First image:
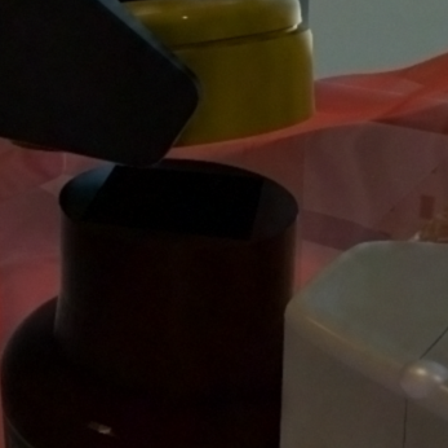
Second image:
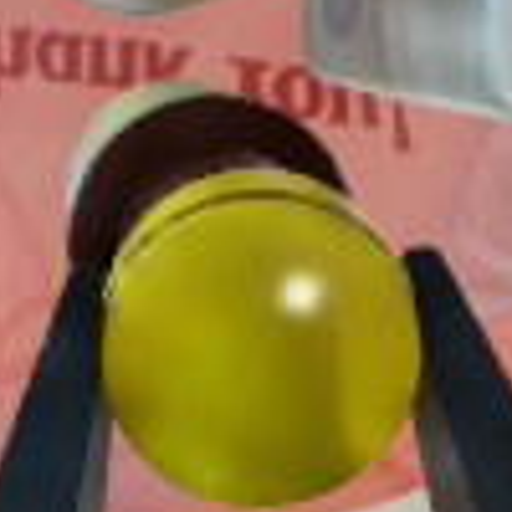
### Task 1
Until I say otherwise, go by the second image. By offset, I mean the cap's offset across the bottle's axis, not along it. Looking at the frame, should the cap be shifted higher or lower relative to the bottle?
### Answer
Higher
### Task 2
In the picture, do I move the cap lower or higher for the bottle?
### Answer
Move it higher in the picture.
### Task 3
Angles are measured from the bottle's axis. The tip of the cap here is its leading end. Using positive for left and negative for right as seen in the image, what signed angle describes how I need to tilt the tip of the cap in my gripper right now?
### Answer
6°
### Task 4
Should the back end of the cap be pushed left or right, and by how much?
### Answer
Right, 6°
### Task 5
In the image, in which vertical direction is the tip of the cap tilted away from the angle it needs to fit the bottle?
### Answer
Up
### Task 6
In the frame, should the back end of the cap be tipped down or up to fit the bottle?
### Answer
up
